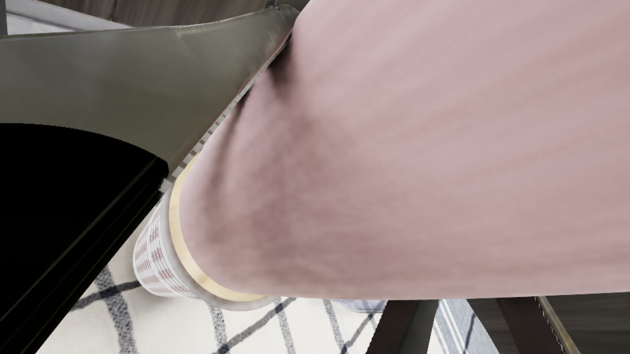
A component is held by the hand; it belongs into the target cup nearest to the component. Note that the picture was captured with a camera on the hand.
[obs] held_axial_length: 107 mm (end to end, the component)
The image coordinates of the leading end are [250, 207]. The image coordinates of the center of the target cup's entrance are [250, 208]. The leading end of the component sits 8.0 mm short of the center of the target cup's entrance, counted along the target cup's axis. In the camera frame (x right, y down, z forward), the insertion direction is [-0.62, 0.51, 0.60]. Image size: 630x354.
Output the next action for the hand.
Shift the component 5 mm further from the camera. Then push it straight in.
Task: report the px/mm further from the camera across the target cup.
1.9
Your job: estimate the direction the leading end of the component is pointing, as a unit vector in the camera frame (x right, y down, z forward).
[-0.63, 0.50, 0.59]
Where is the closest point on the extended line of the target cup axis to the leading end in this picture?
[259, 202]
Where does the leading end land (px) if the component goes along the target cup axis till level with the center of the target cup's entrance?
[241, 213]
